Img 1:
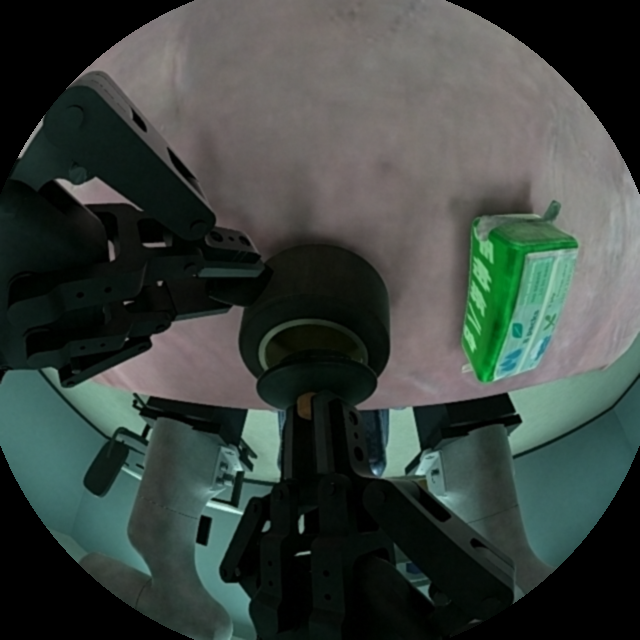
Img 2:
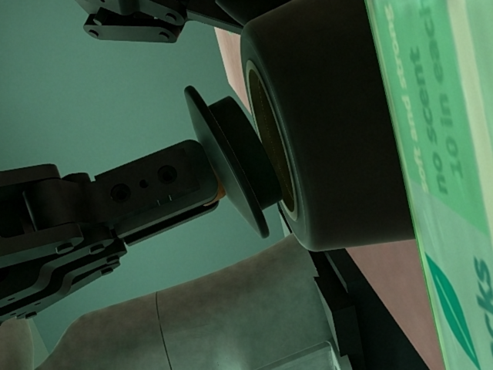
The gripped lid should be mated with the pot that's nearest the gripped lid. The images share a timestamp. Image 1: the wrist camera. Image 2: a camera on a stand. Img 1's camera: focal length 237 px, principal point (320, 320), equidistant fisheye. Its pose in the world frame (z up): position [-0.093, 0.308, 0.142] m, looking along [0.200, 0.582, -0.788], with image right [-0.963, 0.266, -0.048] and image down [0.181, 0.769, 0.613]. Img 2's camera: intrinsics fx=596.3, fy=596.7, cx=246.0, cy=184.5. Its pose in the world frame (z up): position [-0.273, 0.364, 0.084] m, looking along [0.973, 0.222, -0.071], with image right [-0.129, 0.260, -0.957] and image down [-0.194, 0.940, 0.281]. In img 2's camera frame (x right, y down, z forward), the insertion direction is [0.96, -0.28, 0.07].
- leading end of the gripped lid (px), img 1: (316, 371)
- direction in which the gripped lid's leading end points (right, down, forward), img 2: [0.88, -0.46, 0.08]
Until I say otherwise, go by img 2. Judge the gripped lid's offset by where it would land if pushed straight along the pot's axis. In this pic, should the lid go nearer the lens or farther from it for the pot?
Farther
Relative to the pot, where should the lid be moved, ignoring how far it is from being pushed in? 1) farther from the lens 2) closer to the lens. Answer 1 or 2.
1
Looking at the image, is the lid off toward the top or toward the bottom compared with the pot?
It's off toward the bottom of the image.
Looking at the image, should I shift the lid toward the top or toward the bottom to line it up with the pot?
Shift it toward the top of the image.
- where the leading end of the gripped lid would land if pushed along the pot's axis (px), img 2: (271, 143)
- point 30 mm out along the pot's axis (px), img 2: (191, 164)
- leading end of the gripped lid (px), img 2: (255, 148)
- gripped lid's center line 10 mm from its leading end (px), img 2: (230, 160)
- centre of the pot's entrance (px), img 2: (270, 141)
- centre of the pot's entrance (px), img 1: (312, 362)
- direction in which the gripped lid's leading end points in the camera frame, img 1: [-0.06, -0.74, 0.67]
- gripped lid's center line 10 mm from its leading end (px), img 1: (317, 387)
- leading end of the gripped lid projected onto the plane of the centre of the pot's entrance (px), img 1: (316, 362)
